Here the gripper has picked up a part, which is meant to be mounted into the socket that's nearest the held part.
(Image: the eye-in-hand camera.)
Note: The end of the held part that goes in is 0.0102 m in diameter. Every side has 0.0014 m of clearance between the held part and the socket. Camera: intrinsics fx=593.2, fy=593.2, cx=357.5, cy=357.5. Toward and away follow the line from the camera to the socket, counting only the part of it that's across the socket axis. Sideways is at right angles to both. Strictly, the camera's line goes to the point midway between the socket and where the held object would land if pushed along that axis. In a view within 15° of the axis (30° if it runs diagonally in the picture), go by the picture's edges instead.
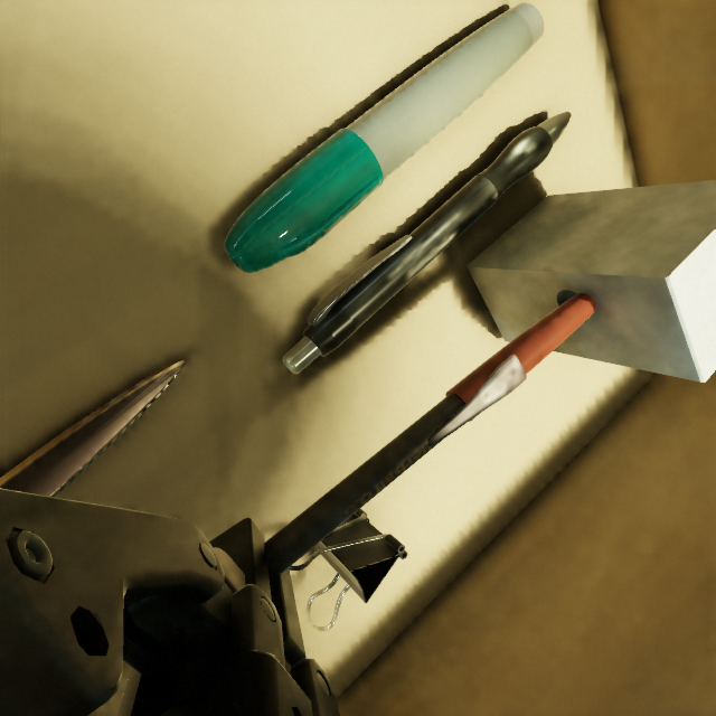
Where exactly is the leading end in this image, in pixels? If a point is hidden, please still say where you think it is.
(586, 302)
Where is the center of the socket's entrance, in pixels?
(573, 306)
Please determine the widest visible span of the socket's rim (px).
41 px
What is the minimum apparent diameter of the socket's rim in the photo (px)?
23 px
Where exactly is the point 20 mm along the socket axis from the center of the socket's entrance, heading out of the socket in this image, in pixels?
(533, 344)
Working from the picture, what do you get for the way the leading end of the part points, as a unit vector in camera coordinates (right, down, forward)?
[0.77, -0.57, 0.29]
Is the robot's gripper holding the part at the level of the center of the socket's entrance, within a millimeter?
yes
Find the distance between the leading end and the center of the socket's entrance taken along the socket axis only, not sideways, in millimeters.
0.8 mm
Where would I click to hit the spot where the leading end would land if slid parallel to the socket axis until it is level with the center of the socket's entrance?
(588, 300)
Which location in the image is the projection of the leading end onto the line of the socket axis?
(572, 307)
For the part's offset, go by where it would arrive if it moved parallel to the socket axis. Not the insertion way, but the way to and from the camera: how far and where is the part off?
7.4 mm too close to the camera
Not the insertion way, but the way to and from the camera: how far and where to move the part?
7.4 mm farther from the camera
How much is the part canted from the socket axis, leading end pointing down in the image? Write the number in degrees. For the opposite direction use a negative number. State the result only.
+4.1
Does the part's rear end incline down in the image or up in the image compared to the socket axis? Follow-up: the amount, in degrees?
up, 4.1°
